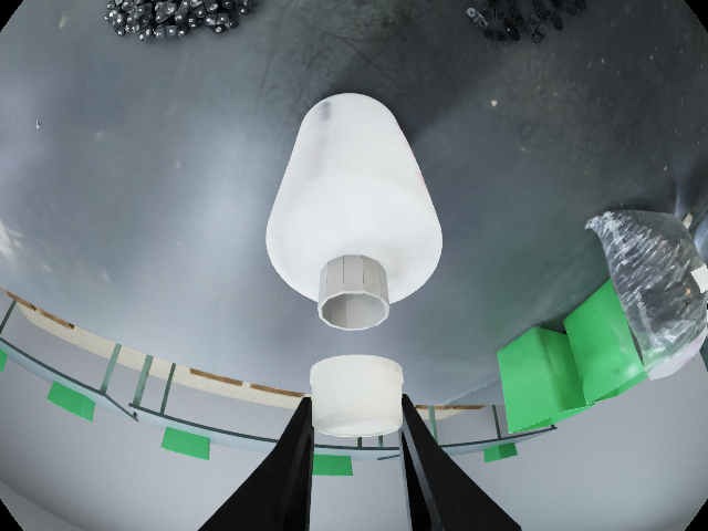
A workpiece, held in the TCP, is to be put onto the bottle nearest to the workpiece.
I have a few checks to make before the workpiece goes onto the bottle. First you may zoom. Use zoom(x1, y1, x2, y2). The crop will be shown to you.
zoom(240, 220, 460, 440)
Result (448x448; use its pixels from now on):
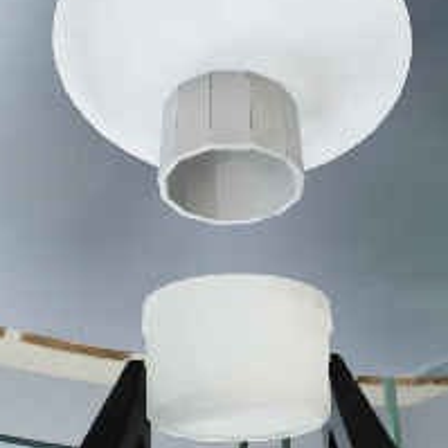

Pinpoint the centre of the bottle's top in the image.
(231, 187)

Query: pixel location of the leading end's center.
(237, 311)

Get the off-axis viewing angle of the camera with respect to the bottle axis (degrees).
56.8

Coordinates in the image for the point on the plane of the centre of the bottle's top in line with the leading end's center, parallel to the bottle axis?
(235, 217)

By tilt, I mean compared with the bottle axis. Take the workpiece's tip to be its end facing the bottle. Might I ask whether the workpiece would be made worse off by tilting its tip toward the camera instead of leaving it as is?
No

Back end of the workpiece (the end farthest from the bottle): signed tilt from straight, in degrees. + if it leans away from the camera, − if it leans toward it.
-2.5°

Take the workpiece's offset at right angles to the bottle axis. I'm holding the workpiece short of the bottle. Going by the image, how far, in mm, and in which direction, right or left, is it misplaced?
0.8 mm, right

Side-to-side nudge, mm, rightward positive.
-0.8 mm

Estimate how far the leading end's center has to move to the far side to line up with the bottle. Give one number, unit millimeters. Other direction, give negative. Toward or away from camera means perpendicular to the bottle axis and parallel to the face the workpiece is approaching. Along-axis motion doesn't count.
-12.8
